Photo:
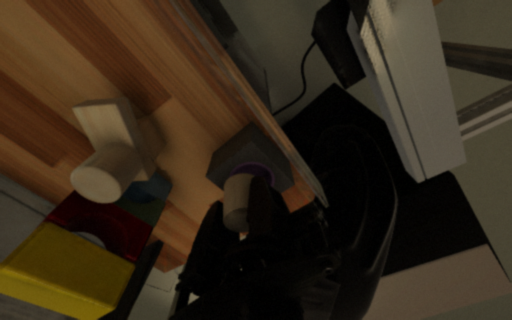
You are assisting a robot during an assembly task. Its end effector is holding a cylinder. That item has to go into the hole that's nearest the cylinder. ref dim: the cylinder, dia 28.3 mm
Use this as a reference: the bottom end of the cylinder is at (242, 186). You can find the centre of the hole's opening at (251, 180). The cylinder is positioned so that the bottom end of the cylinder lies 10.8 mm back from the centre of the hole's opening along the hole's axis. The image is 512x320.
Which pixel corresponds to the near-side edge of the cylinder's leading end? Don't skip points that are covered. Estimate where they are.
(243, 172)
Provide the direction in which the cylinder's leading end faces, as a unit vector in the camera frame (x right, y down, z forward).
[-0.10, -0.64, 0.76]
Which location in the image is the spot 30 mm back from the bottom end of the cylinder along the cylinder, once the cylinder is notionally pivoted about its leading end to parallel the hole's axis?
(240, 216)
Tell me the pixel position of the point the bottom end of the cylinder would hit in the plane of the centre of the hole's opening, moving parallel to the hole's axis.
(243, 177)
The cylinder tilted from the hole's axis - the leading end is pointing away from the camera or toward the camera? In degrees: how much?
toward, 7 degrees
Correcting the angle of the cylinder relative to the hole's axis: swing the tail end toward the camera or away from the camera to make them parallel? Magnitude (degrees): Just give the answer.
toward, 7 degrees
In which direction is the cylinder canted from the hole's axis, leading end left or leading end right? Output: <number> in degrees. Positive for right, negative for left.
-6
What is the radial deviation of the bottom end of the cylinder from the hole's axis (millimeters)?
7.4 mm
